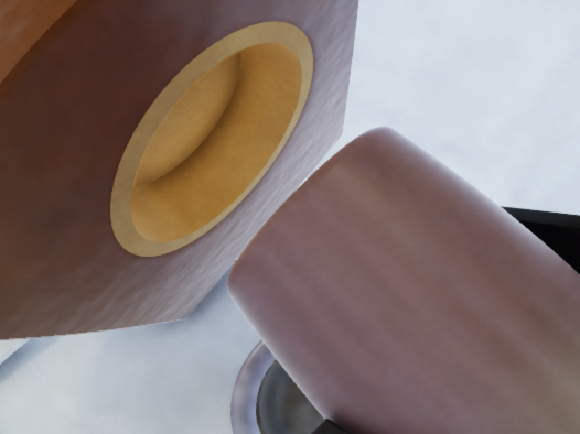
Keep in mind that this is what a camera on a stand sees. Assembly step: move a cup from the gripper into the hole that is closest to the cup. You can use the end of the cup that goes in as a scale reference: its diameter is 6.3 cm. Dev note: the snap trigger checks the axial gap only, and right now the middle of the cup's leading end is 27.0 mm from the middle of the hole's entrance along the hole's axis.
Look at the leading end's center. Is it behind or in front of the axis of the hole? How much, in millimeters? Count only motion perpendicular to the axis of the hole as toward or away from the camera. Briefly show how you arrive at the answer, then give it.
Leading end at (309, 210), hole at (227, 151)
Gap along the axis ≈ 27.0 mm
Pushed straight in, it lands at (230, 148)
Its miss has a component of 1.1 px away from the viewer
Scale that way ≈ 1.57 px/mm
Offset = 1.1 / 1.57 = 0.7 mm
=> behind, 0.7 mm

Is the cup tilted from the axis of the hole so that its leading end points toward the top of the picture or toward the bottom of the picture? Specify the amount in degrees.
up, 6°

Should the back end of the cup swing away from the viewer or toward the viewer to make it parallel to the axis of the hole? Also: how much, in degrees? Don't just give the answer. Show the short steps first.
If it were straight, the cup would be seen about 81° from end-on
It's seen about 80° from end-on
Its back end leans 81 - 80 = 1° toward the viewer, so its leading end points away from the viewer
=> away, 1°
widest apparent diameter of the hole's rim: 238 px
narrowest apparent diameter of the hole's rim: 109 px
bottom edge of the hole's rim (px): (158, 242)
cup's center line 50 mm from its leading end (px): (448, 348)
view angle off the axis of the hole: 65°
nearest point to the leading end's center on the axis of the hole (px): (306, 213)
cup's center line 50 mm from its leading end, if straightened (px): (462, 331)
